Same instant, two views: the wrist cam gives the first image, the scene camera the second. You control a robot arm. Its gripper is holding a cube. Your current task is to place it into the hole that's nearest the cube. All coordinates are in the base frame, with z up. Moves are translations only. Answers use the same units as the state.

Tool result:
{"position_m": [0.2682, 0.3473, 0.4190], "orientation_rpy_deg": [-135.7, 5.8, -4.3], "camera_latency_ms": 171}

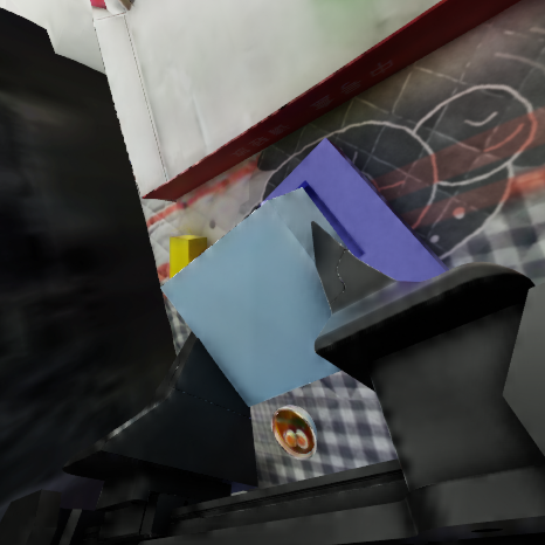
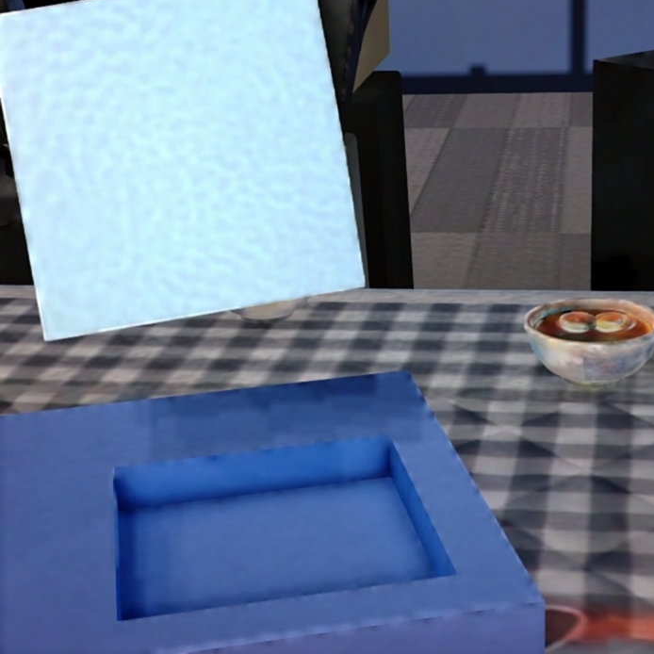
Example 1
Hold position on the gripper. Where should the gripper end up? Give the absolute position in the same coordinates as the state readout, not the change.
[0.2682, 0.3473, 0.4190]
